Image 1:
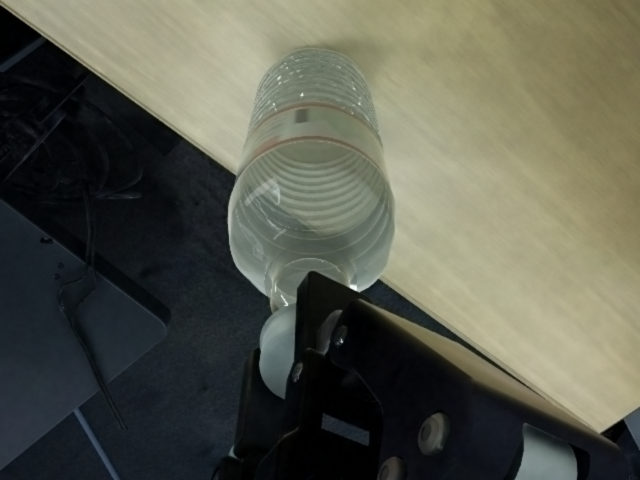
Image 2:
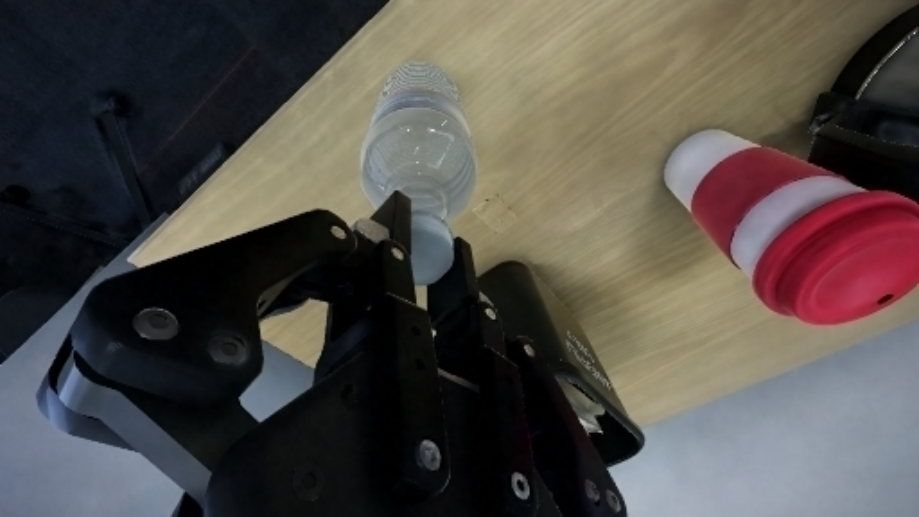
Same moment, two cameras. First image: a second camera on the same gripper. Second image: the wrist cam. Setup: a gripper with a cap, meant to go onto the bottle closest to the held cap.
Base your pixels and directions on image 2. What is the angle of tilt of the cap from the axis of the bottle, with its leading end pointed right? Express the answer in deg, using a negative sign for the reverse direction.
-3

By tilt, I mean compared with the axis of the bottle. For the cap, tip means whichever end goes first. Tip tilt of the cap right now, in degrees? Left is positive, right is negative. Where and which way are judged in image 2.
+3°
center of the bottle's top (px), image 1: [310, 290]
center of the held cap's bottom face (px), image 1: [310, 343]
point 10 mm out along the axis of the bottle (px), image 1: [310, 309]
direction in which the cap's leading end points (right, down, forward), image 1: [0.05, -0.48, 0.88]
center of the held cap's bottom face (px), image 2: [417, 242]
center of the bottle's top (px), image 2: [418, 209]
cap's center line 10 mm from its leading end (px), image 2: [418, 256]
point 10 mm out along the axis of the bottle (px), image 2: [418, 221]
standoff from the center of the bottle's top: 26 mm
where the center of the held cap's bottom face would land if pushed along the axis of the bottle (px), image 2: [418, 210]
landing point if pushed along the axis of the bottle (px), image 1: [311, 290]
